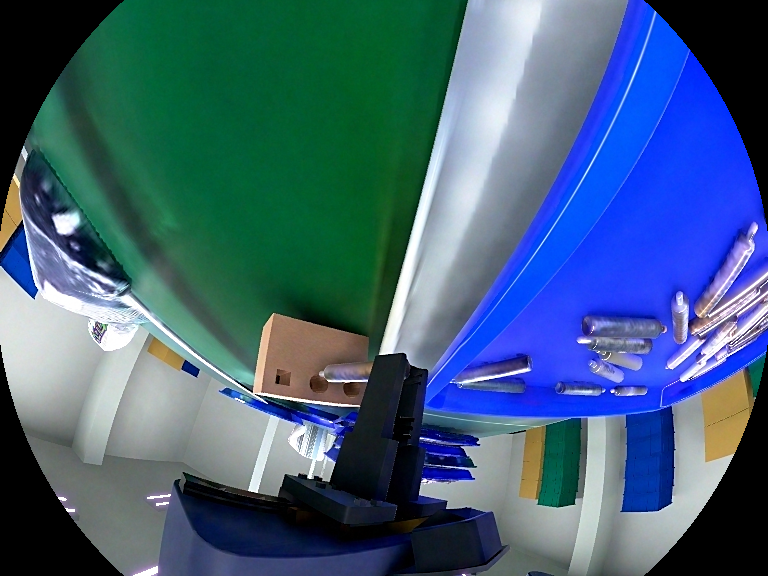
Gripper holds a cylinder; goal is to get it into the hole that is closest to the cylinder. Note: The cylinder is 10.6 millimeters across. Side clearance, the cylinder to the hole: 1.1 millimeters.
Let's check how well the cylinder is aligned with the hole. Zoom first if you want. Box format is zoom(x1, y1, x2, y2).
zoom(290, 330, 390, 430)
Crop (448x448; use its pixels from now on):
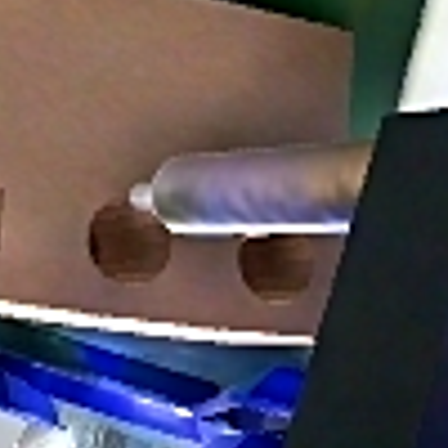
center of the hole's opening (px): (130,240)
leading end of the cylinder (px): (137,196)
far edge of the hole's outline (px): (171,231)
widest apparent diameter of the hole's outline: 91 px
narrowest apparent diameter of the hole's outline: 83 px
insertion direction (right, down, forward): [-0.57, 0.37, 0.74]
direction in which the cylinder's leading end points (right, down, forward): [-0.77, 0.25, 0.59]
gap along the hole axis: 0.5 mm
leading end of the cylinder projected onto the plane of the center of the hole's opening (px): (136,197)
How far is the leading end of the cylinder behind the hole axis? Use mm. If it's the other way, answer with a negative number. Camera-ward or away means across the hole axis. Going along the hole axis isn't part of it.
2.5
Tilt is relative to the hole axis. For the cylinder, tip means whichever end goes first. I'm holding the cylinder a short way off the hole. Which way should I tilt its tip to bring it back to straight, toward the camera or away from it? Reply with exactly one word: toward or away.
away
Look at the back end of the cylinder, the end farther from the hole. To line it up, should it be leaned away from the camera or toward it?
Toward it
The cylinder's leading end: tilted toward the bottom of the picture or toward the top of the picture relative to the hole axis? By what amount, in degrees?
7° up
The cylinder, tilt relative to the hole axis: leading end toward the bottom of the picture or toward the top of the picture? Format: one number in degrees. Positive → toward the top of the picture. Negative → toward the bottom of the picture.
7
